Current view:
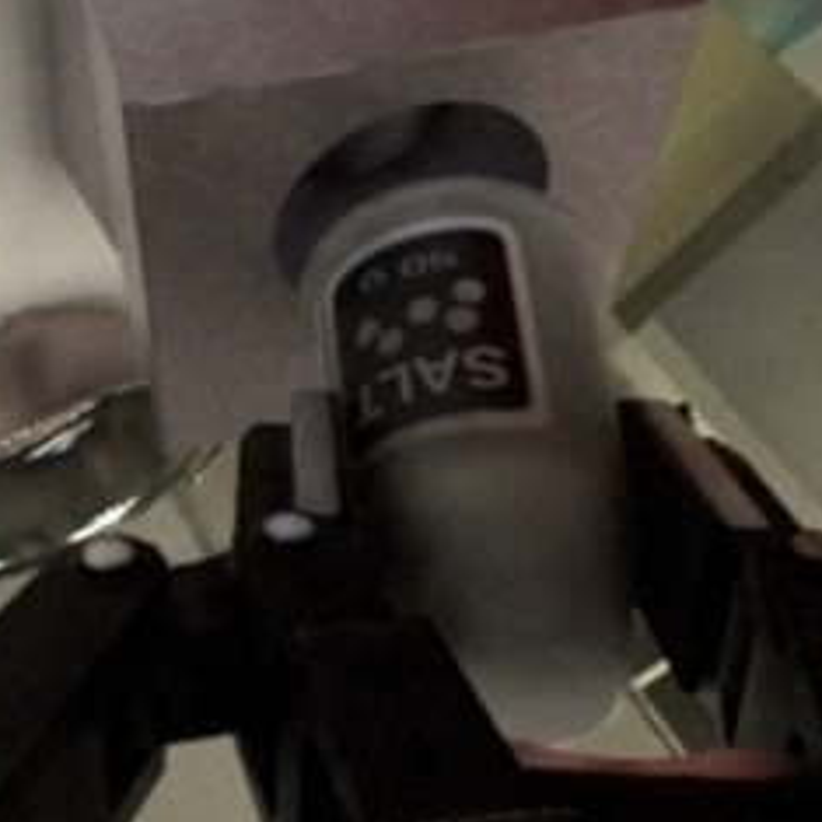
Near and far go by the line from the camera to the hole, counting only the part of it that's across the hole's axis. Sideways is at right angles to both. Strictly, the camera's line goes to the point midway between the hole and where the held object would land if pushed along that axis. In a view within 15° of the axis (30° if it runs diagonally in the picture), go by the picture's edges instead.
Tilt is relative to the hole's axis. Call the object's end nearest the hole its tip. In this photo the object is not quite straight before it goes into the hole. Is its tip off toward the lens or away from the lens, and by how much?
Away from the lens, 9°
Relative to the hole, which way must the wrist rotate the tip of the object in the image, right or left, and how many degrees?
Left, 12 degrees
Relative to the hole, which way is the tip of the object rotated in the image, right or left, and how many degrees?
Right, 12 degrees
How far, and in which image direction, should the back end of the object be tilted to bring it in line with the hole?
12° to the right
